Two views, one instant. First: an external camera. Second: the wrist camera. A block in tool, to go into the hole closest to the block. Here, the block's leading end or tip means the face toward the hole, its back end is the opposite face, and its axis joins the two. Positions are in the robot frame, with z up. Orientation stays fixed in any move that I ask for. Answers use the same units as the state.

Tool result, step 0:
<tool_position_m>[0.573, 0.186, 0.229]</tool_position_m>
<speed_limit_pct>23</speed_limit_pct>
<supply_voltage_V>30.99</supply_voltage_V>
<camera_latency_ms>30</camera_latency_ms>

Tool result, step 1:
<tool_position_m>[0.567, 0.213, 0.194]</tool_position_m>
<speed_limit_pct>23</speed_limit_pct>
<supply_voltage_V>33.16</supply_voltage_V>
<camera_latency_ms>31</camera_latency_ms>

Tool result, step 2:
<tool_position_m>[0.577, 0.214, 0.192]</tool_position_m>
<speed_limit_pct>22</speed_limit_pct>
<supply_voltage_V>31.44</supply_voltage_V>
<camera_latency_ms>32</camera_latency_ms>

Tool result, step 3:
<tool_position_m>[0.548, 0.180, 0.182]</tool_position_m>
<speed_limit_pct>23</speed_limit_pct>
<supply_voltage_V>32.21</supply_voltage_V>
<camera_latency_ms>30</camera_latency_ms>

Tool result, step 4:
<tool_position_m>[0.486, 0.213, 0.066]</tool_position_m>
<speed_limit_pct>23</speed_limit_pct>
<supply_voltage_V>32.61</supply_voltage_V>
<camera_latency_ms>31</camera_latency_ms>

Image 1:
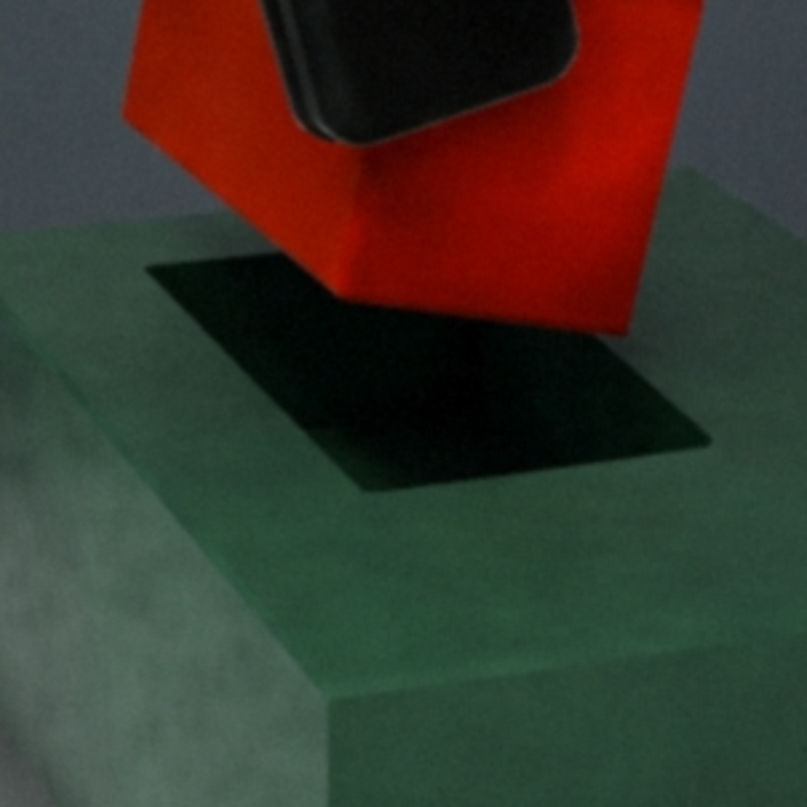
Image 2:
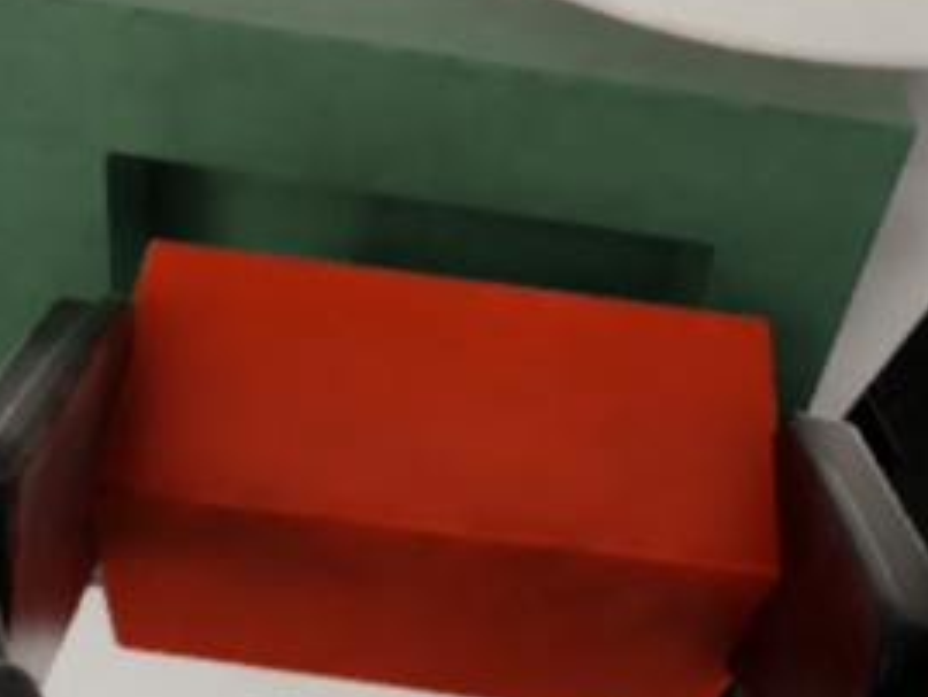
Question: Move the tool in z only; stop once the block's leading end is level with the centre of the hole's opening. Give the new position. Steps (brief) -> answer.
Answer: Now at [0.486, 0.213, 0.066]
Move by [0.000, 0.000, -0.009]
x: 0.486 + 0.000 = 0.486
y: 0.213 + 0.000 = 0.213
z: 0.066 - 0.009 = 0.057
Final answer: [0.486, 0.213, 0.057]
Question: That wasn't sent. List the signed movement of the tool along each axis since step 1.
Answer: [-0.081, 0.000, -0.128]
